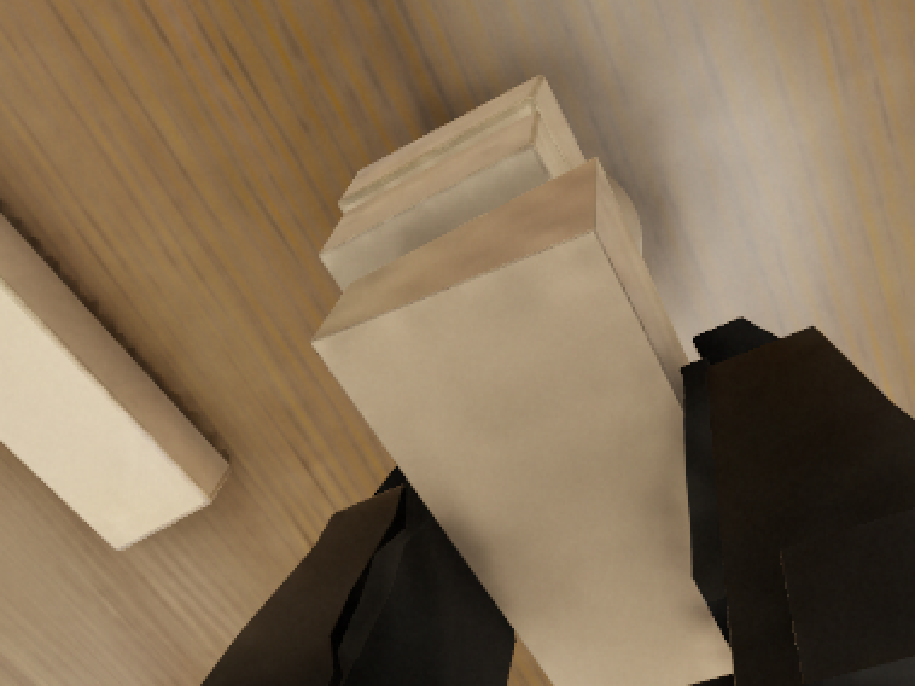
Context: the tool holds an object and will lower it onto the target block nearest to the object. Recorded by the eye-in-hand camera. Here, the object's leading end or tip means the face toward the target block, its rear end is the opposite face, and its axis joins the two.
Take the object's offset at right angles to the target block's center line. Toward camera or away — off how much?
3 mm toward the camera.
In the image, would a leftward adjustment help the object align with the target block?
Yes
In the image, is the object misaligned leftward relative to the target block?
No
